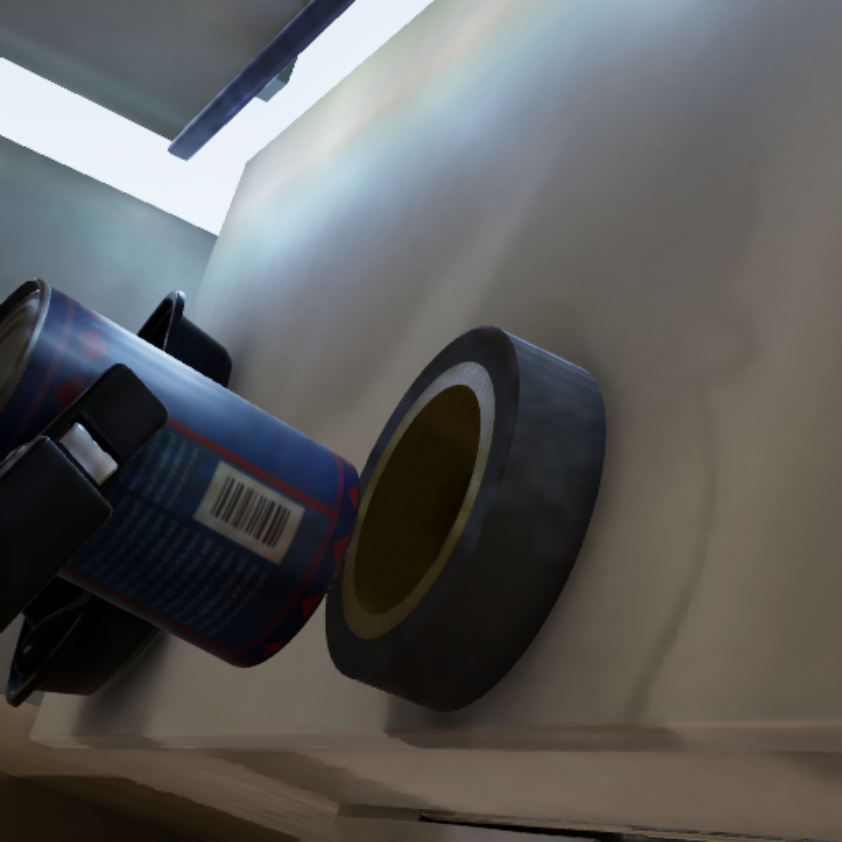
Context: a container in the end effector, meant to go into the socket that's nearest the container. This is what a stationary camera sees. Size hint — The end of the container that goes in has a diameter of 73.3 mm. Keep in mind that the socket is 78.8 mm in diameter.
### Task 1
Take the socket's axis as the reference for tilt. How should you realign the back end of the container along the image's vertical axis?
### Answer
Tilt it down
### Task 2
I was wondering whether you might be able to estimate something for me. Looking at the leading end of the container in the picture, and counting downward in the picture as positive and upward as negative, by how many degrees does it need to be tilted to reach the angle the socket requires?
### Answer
-6°
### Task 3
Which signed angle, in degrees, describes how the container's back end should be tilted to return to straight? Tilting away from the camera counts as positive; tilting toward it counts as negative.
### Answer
+5°
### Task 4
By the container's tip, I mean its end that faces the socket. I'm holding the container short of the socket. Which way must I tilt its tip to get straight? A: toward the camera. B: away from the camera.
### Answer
A
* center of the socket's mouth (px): [415, 498]
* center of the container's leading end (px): [291, 562]
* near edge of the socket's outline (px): [459, 512]
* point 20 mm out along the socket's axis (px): [360, 474]
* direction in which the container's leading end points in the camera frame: [0.78, 0.48, 0.41]
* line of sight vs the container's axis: 67°
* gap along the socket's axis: 28.3 mm
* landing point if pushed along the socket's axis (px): [369, 594]
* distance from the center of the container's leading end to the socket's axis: 34.0 mm
